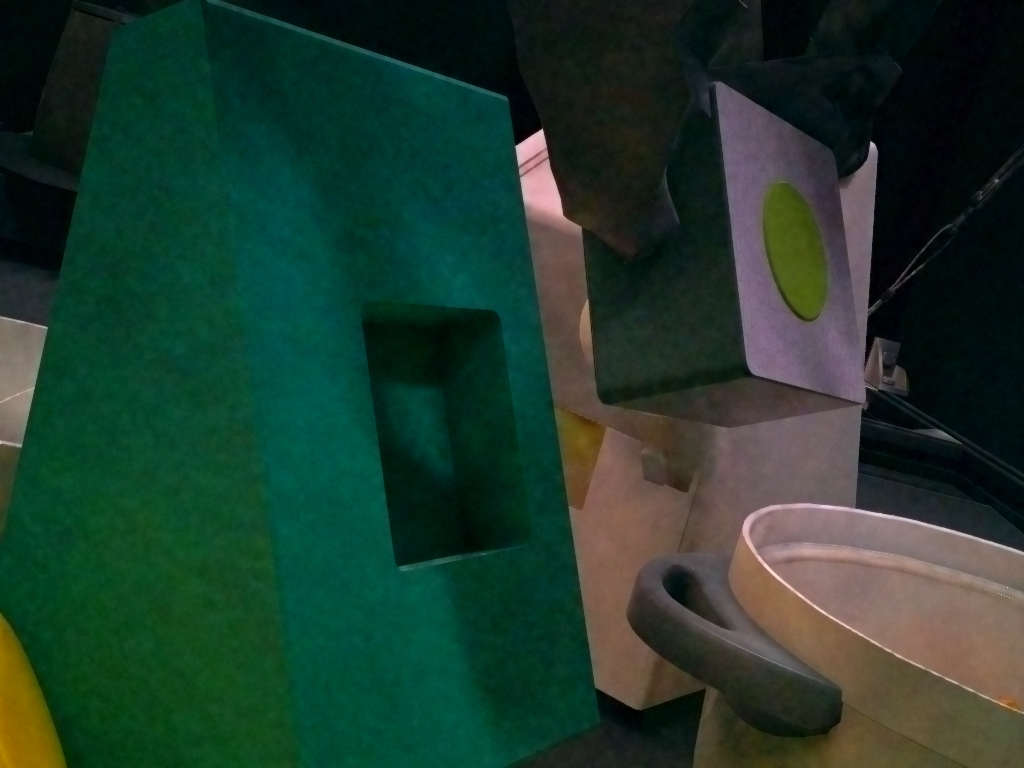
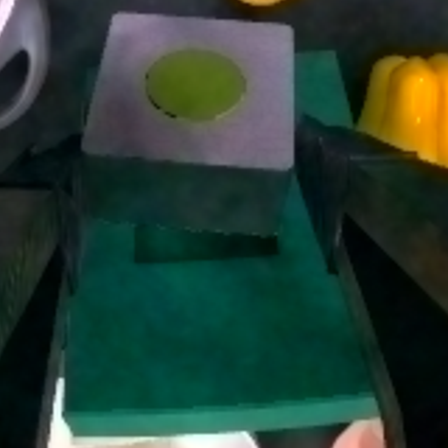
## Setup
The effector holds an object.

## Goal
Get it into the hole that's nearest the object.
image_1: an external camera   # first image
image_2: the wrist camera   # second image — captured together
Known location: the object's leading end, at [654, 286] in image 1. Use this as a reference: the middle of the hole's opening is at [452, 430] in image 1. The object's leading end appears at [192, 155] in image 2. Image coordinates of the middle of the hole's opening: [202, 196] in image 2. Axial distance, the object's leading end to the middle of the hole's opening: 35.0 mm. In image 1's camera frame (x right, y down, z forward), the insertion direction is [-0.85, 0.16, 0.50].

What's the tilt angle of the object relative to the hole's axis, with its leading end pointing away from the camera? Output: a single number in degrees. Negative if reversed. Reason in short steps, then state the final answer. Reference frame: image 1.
If it were straight, the object would be seen about 66° from end-on
It's seen about 62° from end-on
Its tail end leans 66 - 62 = 4° closer to the camera, so its leading end points farther from the camera
Answer: 4
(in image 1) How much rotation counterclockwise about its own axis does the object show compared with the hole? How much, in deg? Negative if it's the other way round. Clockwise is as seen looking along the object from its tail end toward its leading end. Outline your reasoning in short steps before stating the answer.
Across its leading end, its midline runs from [641, 158] to [667, 418]
Matched to the hole, that would run from [632, 155] to [676, 419]
So it's rolled about 8° clockwise
Answer: -8
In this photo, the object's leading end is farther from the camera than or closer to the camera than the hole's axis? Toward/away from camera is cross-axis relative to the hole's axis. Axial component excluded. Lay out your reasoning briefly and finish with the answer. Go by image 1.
Image 1: leading end at [654, 286], hole at [452, 430]
Image 2: leading end at [192, 155], hole at [202, 196]
Let g be the gap along the axis, d the offset away from image 1's camera, and s the offset downward in image 1
s ≈ -14.5 mm
In image 1 it looks 30.8 mm out along the axis: 0.84 g + 0.54 d + 0.02 s = 30.8
In image 2 it looks -1.6 mm across the axis (right is positive): -0.99 d - 0.1 s = -1.6
Solving: g = 35.0 mm, d = 3.1 mm
Answer: farther
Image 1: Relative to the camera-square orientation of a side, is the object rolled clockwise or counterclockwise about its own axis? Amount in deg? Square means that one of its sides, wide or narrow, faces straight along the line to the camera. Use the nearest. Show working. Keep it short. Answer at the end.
Across its leading end, its midline runs from [641, 158] to [667, 418]
Square to the camera, that would run from [622, 154] to [686, 416]
So it's rolled about 17° clockwise
Answer: clockwise, 17°
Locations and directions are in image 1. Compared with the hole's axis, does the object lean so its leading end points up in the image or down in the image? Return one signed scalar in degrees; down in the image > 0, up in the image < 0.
1
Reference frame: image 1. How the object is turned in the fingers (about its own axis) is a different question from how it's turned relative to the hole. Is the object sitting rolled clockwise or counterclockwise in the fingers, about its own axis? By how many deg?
clockwise, 9°
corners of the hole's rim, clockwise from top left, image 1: [358, 299], [499, 310], [533, 544], [396, 572]
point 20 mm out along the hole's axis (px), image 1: [569, 409]
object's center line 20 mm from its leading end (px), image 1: [787, 253]
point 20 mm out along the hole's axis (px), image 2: [199, 146]
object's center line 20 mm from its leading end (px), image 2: [195, 87]
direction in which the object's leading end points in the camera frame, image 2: [0.02, 0.73, 0.69]
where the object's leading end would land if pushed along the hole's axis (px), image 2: [199, 246]
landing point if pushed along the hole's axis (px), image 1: [444, 332]
